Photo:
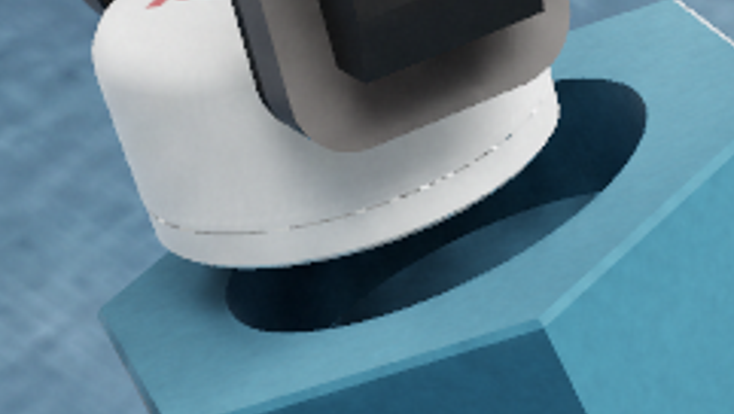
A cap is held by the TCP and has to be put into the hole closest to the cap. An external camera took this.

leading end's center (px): (357, 173)
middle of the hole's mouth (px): (434, 202)
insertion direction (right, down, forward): [0.40, 0.86, 0.32]
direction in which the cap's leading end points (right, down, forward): [0.28, 0.91, 0.32]
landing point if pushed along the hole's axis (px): (374, 206)
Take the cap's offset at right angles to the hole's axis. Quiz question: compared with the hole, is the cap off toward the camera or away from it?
Away from it
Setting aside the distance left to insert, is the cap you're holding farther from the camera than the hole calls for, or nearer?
Farther
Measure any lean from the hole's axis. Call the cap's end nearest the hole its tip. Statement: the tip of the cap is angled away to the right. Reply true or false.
false
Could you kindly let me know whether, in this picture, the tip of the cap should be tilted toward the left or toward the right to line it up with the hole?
The tip should be tilted toward the right.
